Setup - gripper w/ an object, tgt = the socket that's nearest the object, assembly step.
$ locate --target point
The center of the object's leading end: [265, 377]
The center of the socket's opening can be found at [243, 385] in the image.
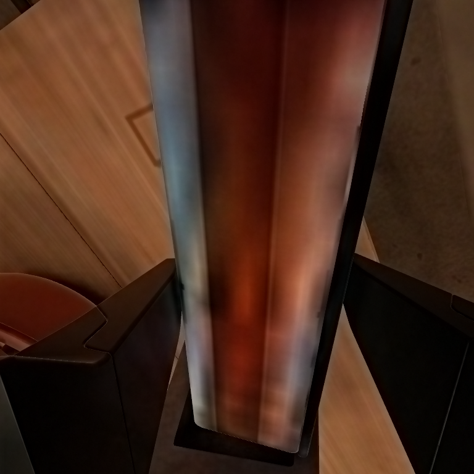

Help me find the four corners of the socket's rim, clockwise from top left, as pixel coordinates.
[207, 326], [298, 339], [293, 467], [172, 445]
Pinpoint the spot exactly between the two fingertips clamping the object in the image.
[253, 273]
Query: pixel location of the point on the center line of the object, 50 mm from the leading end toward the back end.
[272, 285]
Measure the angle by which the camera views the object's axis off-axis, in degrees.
33.6 degrees
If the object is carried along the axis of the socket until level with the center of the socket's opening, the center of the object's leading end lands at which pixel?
[264, 387]
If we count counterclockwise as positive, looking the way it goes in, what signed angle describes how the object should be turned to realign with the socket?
6.7°
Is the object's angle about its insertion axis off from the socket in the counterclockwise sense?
No.
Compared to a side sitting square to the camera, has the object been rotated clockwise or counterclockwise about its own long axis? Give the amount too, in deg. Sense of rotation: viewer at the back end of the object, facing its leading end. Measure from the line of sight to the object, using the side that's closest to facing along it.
clockwise, 8.7 degrees
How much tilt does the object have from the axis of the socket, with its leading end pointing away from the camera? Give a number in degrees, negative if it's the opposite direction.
0.9
